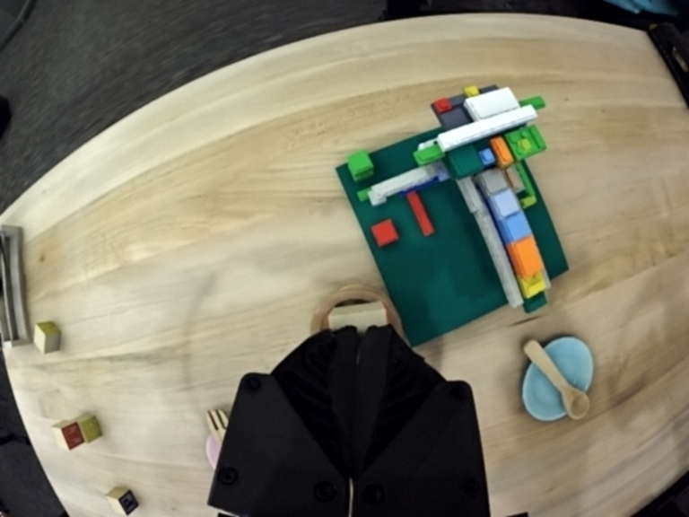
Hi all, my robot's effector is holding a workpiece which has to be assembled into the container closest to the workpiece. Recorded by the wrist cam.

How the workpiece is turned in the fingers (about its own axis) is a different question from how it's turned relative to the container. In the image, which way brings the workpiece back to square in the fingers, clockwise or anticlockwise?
clockwise

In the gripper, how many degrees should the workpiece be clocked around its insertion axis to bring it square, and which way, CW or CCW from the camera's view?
9.7° CW

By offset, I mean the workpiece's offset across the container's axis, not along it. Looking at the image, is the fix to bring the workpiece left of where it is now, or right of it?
The fix is to bring it left.

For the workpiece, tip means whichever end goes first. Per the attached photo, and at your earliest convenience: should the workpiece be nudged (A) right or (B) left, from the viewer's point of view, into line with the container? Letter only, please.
B

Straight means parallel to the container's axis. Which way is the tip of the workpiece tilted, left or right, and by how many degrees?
Left, 2.2 degrees

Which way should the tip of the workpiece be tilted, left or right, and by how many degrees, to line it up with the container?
Right, 2.2 degrees

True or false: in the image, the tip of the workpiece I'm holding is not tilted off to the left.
False

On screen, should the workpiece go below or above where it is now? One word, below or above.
below

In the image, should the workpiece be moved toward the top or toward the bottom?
Bottom

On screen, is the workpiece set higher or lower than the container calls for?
higher
